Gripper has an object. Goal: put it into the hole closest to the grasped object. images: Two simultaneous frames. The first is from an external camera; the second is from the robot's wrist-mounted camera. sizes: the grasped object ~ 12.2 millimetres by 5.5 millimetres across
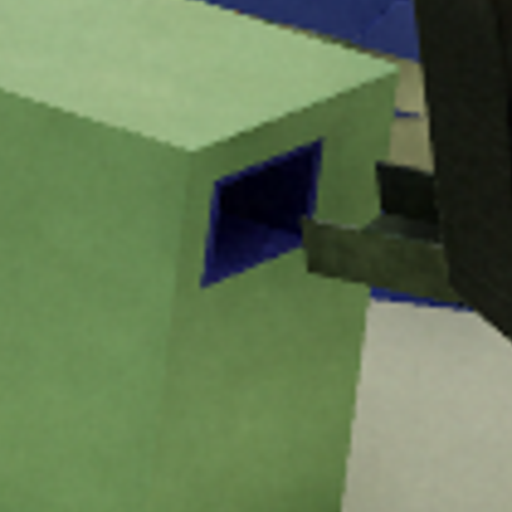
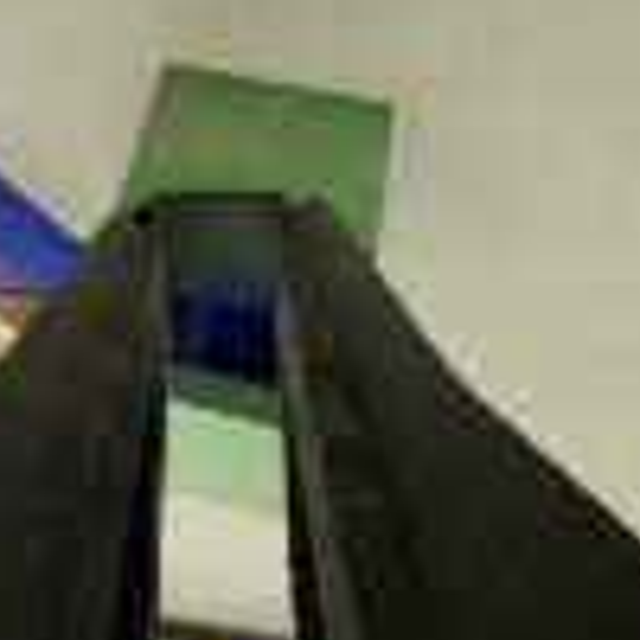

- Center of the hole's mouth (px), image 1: (262, 212)
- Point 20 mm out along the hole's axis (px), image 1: (452, 275)
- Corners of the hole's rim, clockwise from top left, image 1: (221, 185), (315, 148), (303, 238), (209, 278)
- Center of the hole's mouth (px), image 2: (250, 335)
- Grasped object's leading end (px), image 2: (224, 316)
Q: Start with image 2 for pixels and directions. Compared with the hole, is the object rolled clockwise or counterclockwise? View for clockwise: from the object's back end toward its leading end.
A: Counterclockwise
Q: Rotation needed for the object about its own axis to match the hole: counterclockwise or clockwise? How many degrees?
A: Clockwise, 13 degrees
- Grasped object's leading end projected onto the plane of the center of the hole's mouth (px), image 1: (280, 196)
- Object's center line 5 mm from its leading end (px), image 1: (388, 226)
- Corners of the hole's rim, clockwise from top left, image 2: (197, 284), (319, 313), (307, 390), (179, 358)
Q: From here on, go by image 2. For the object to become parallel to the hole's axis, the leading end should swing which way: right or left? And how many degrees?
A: Right, 1 degree
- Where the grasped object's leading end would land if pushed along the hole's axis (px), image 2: (227, 338)
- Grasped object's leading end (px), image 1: (342, 216)
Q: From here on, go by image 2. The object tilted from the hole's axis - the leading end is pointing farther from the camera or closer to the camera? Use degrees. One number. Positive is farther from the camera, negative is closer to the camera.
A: +8
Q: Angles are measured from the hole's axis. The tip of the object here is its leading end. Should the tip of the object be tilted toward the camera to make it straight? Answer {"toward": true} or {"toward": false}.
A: {"toward": true}
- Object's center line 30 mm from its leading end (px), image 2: (219, 236)
